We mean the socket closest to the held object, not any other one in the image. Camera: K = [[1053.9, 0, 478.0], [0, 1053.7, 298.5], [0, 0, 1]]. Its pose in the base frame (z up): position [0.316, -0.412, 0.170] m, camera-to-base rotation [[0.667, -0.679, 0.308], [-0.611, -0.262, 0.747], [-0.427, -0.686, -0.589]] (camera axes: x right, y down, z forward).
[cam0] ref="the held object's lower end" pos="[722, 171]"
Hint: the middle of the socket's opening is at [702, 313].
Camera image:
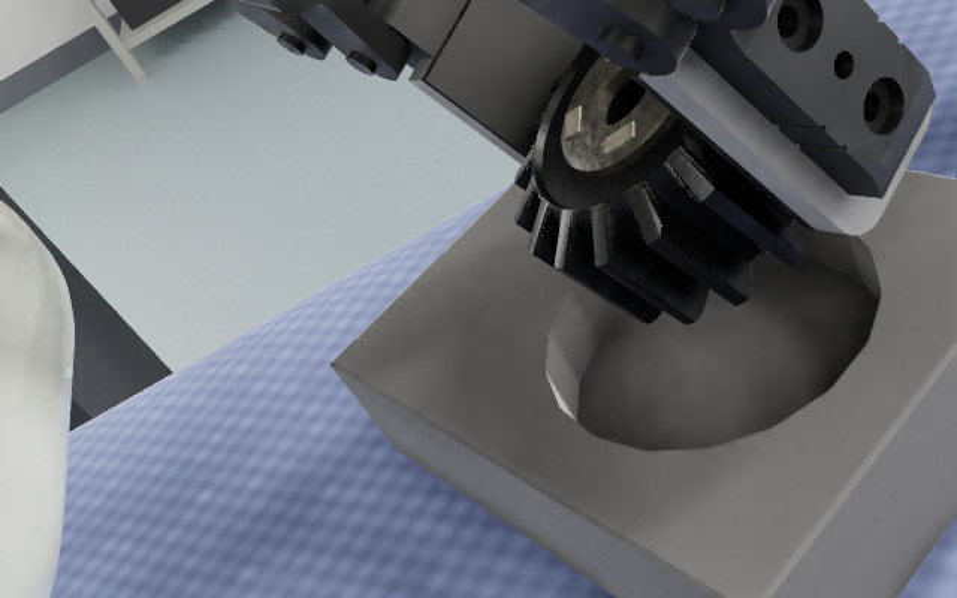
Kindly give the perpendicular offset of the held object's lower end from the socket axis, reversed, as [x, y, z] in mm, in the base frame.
[-13.8, 0.2, 0.0]
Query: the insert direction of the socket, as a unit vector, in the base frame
[0.00, 0.00, -1.00]
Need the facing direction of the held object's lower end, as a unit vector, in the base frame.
[0.36, -0.20, -0.91]
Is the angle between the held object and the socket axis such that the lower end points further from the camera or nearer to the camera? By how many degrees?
4 deg further
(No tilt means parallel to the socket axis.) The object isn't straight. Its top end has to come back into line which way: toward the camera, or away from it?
away
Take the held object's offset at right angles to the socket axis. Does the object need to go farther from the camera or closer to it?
Closer to the camera, by 8.4 mm.
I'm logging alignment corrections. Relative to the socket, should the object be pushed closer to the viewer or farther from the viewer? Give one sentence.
It should be pushed closer to the viewer.
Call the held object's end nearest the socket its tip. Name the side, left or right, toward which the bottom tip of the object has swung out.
right
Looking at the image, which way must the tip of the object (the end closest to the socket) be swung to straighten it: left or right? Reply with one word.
left
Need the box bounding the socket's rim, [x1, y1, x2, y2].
[546, 199, 881, 450]
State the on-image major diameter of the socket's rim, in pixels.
346
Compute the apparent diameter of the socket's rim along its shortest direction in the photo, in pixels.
233
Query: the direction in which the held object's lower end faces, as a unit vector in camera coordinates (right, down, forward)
[0.75, 0.44, 0.50]
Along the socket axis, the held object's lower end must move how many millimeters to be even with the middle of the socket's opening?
17.7 mm
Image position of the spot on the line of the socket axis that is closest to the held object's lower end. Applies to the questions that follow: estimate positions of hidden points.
[665, 231]
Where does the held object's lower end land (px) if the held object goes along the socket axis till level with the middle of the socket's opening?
[754, 254]
